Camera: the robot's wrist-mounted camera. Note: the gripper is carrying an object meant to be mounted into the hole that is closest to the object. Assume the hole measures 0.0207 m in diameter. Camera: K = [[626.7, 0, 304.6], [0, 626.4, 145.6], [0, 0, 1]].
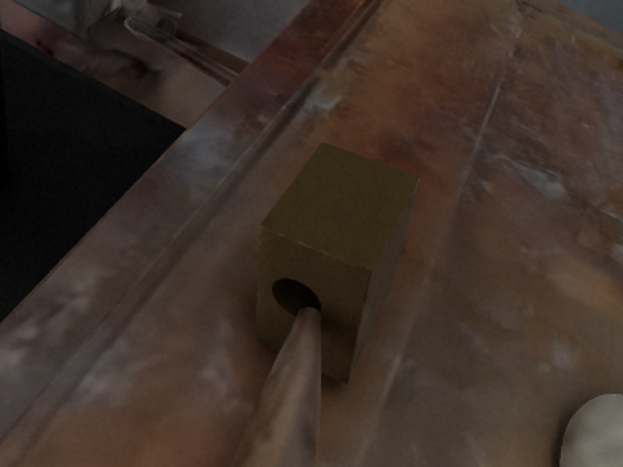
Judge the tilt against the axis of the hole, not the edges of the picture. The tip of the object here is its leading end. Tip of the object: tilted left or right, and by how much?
Left by 12°

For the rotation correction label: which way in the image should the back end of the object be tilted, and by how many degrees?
Left, 12°

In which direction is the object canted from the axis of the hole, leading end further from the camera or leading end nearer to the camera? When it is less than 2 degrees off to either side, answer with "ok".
further

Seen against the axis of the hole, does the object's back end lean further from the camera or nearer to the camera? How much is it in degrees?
12 degrees nearer

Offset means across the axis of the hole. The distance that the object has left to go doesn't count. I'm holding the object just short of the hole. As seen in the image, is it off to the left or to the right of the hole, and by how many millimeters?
To the right, 7 mm

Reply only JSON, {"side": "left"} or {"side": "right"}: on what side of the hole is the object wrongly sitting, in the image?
{"side": "right"}

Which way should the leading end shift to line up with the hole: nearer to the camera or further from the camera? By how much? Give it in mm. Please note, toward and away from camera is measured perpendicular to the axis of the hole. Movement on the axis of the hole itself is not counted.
2 mm nearer

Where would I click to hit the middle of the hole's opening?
[296, 298]

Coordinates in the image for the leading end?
[310, 311]

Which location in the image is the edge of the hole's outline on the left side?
[272, 284]

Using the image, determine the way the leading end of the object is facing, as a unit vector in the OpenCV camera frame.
[0.18, -0.50, 0.85]

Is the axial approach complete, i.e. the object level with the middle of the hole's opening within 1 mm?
yes

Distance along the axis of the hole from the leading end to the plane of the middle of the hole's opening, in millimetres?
0 mm

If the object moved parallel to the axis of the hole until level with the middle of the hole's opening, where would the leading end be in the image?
[311, 310]
